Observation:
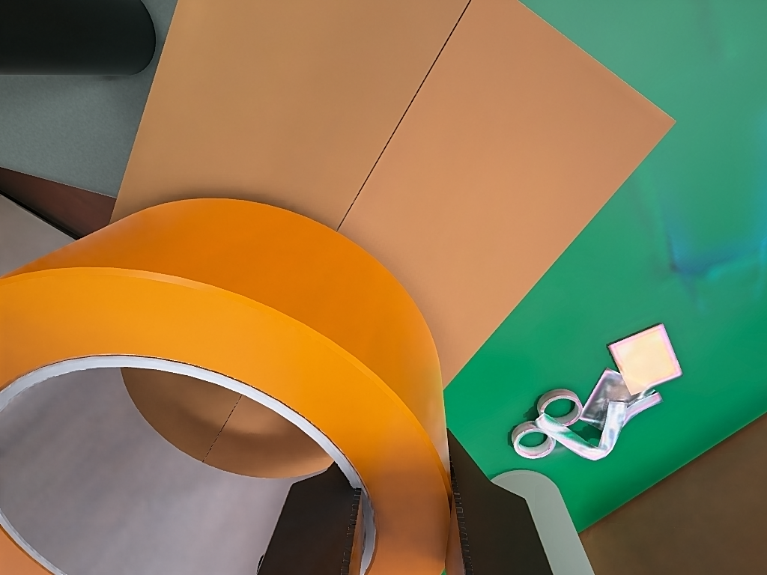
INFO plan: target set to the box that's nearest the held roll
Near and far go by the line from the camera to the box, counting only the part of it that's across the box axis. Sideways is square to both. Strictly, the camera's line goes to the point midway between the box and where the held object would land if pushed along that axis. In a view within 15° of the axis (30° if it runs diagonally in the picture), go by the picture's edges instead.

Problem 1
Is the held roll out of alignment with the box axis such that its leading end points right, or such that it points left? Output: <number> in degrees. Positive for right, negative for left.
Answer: 1
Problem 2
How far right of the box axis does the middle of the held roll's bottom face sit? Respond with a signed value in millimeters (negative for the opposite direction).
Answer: -0.3
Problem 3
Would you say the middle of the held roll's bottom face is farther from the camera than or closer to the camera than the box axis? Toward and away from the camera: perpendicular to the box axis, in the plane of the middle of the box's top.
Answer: farther
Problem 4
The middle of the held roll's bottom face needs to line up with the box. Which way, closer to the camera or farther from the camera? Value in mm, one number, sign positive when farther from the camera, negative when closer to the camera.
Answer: -7.3
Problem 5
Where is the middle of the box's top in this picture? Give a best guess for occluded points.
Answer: (282, 324)
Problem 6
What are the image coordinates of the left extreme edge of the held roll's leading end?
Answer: (59, 300)
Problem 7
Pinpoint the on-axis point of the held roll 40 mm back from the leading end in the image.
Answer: (183, 510)
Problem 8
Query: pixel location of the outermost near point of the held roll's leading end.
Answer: (331, 227)
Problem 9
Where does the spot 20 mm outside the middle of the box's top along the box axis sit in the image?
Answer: (264, 359)
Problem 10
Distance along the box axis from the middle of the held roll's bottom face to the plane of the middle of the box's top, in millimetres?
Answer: 24.4 mm
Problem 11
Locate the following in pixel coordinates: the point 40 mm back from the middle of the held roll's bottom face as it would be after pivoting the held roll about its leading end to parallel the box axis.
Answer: (185, 511)
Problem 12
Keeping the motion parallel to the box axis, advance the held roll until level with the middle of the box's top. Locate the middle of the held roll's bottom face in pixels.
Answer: (273, 339)
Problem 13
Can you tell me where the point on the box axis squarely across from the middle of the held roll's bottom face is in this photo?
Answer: (259, 369)
